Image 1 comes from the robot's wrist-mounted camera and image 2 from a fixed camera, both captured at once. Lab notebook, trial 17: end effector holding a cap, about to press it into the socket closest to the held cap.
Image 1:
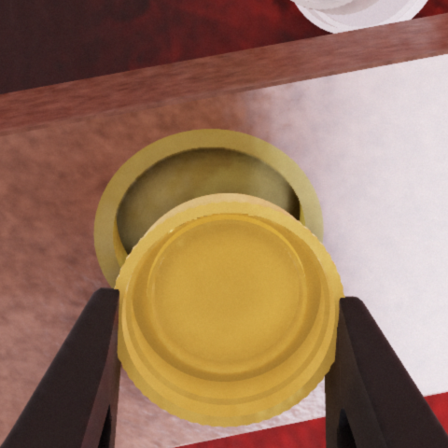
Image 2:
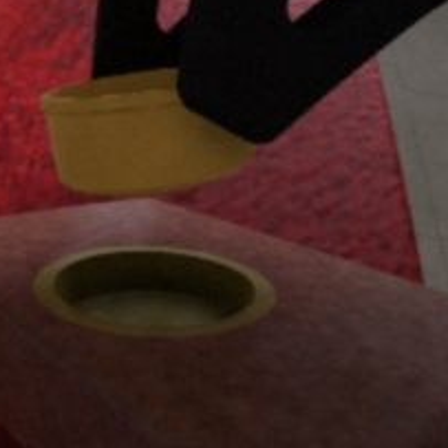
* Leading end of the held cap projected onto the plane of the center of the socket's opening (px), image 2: (148, 277)

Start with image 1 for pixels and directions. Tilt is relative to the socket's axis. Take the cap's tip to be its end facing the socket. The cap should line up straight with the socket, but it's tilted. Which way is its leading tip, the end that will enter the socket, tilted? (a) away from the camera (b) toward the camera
a
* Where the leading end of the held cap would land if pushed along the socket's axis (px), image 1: (222, 235)
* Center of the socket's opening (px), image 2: (154, 281)
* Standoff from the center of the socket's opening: 18 mm
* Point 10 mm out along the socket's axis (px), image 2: (158, 219)
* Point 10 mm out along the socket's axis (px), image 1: (212, 265)
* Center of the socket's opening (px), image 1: (210, 236)
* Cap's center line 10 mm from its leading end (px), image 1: (229, 310)

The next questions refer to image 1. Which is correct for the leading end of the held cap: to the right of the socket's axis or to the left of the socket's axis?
Right

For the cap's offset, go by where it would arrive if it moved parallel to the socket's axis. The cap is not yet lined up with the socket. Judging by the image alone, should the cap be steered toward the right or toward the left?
Toward the left
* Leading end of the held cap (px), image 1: (227, 289)
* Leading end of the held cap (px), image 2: (156, 164)
